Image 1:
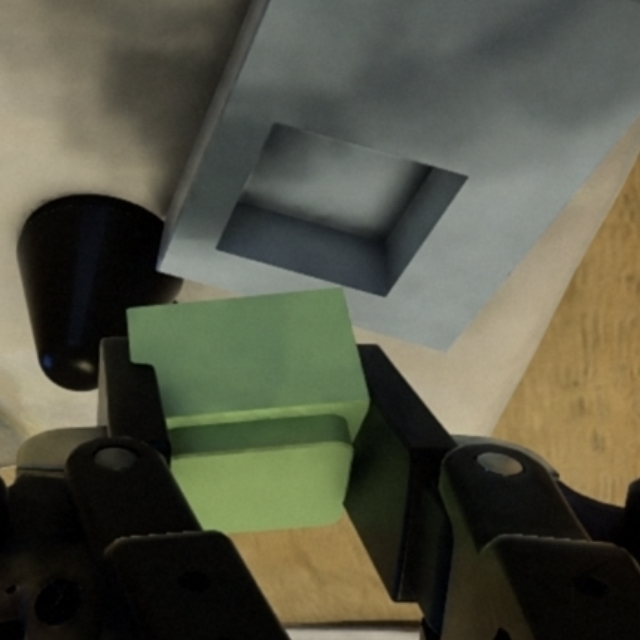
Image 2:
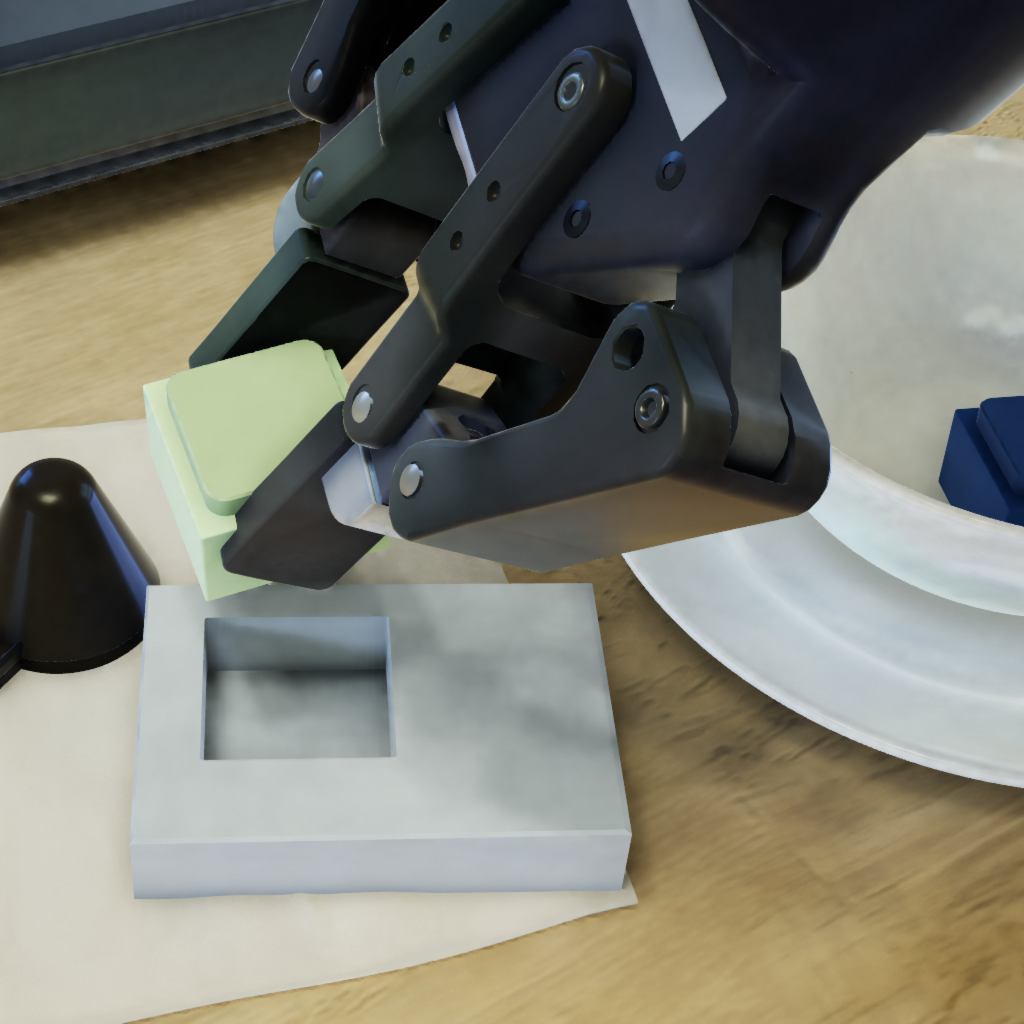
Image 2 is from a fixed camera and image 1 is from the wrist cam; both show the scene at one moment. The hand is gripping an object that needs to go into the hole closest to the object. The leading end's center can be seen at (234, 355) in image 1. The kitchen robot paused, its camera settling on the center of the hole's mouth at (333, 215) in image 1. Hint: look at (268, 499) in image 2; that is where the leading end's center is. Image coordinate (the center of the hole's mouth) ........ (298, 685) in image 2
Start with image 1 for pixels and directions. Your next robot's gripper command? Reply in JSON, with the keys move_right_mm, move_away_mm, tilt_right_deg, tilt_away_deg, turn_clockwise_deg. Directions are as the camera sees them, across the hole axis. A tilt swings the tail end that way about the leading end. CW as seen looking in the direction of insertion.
{"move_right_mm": 14.4, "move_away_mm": -0.9, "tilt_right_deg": -13, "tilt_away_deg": -5, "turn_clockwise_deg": 18}

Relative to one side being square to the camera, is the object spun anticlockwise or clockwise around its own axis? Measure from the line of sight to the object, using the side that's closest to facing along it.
Clockwise

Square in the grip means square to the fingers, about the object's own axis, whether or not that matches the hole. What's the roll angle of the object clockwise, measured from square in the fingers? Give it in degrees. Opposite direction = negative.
-9
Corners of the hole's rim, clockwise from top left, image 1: (274, 121), (469, 176), (385, 297), (214, 249)
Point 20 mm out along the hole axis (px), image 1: (330, 301)
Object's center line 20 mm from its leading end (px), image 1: (252, 469)
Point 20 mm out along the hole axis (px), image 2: (298, 606)
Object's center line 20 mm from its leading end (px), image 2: (265, 431)
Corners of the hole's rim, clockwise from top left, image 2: (204, 617), (389, 616), (396, 757), (199, 760)
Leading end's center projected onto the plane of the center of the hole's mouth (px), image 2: (269, 629)
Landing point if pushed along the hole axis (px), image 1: (250, 213)

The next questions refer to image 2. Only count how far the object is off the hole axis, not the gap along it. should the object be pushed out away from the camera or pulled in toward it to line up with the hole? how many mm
pulled in toward the camera, 13.5 mm

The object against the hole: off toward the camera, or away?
away
